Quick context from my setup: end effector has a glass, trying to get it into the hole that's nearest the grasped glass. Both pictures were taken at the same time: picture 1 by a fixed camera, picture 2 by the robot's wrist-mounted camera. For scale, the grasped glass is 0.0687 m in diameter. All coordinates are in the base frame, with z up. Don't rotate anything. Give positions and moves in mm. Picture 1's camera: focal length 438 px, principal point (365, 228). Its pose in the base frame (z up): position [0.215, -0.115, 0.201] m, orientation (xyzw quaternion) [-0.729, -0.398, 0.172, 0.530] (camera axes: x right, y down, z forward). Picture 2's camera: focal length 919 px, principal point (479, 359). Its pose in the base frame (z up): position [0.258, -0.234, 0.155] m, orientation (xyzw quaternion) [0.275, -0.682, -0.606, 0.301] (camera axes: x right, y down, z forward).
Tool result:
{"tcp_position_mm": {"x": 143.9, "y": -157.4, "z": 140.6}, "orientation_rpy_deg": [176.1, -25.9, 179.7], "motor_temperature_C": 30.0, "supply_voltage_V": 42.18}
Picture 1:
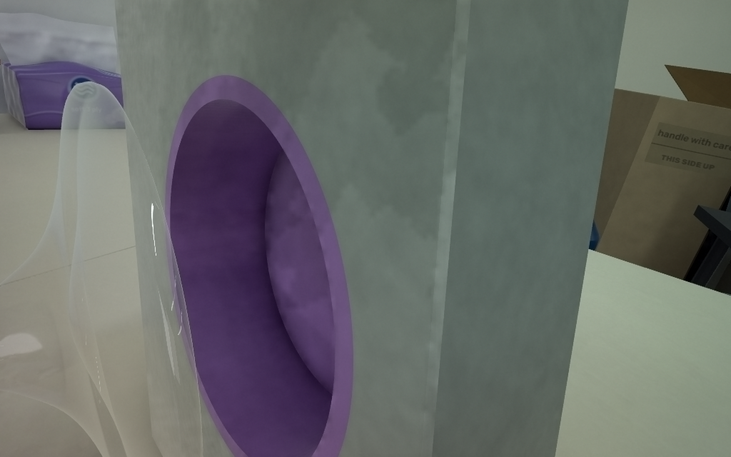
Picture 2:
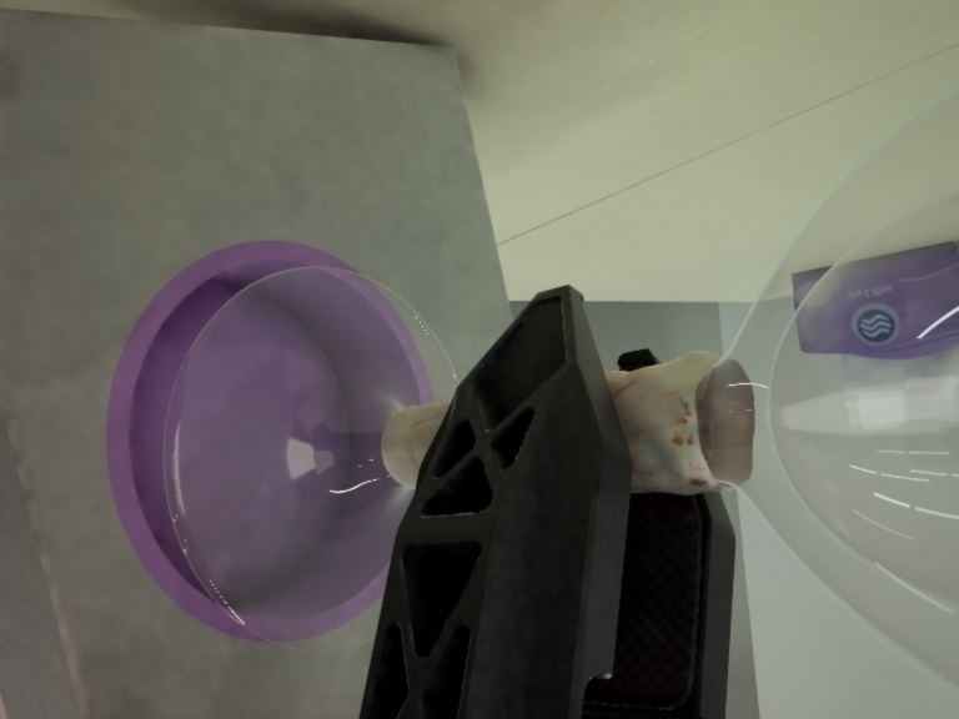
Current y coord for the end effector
-157.4
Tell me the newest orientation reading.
[176.1, -25.9, 179.7]
